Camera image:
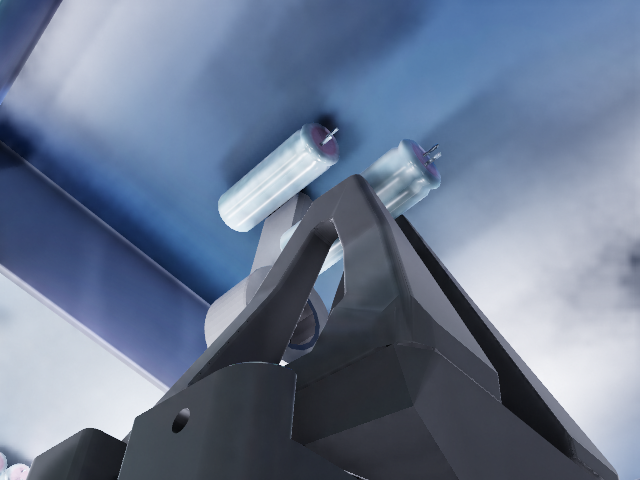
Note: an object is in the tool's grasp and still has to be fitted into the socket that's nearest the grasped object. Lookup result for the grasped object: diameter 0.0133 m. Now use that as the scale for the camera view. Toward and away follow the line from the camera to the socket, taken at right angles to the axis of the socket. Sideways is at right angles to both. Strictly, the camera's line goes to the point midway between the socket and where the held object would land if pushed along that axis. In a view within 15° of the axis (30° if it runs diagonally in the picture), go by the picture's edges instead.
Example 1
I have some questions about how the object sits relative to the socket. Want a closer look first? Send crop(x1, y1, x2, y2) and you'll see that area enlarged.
crop(120, 90, 460, 430)
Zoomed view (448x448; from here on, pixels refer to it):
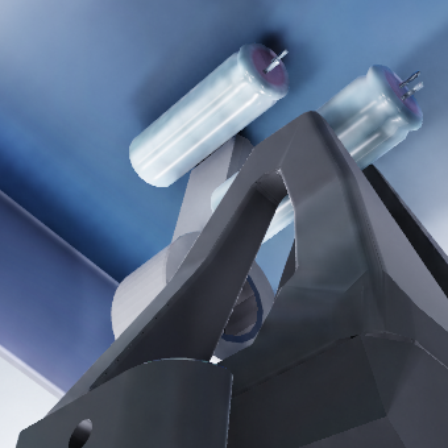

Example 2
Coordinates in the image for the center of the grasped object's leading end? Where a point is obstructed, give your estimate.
[233, 220]

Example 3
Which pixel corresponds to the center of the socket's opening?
[225, 296]

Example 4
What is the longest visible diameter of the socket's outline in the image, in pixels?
85

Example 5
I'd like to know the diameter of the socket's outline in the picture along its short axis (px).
56

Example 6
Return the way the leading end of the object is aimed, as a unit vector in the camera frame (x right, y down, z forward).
[-0.73, 0.56, 0.39]

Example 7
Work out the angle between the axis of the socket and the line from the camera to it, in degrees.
49

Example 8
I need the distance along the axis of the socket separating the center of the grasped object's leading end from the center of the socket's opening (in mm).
10

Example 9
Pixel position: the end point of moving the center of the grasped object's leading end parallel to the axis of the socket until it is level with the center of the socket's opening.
[200, 245]

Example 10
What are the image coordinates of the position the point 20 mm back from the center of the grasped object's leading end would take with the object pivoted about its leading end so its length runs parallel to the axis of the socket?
[305, 167]

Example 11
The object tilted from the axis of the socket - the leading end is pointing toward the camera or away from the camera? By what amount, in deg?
12 degrees toward

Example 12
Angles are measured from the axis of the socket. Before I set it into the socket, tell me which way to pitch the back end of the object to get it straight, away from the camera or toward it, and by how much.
Toward the camera by 12°

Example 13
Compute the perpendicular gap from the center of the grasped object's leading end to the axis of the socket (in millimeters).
11
